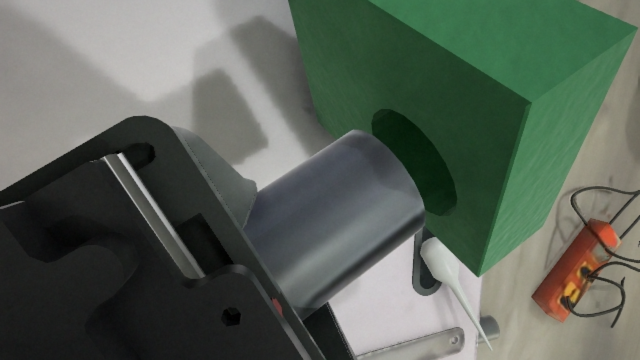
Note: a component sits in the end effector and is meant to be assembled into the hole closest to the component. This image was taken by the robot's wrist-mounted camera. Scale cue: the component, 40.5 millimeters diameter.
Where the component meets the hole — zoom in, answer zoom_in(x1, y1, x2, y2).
zoom_in(190, 0, 520, 330)
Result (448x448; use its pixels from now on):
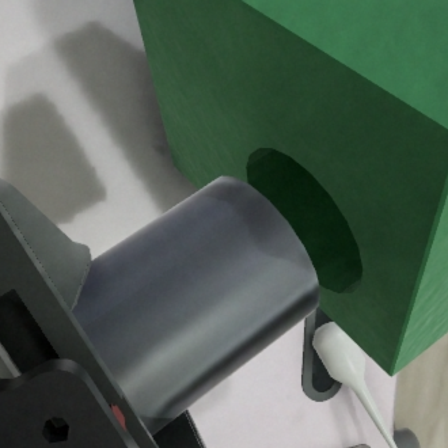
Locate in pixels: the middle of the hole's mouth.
(299,222)
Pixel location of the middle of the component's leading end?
(262,246)
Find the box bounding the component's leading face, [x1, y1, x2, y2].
[211, 175, 319, 313]
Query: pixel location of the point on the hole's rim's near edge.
(333,199)
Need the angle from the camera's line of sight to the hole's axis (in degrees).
66°
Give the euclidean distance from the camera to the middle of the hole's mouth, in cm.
16.8 cm
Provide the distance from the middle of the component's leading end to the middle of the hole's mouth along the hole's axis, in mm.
16 mm
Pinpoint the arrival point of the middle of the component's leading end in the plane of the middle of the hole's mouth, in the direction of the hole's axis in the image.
(312,211)
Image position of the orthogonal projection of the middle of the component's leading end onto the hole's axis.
(252,255)
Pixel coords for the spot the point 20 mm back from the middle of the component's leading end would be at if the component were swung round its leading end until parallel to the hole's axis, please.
(197,290)
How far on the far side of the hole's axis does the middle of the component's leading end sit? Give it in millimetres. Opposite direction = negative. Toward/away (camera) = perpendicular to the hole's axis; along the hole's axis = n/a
-10
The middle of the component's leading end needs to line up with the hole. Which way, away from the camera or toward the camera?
Away
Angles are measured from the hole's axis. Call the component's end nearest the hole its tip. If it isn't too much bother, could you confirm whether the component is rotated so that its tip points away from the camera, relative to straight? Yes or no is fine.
Yes
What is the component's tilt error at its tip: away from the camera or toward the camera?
The tip is off by 2° away from the camera.
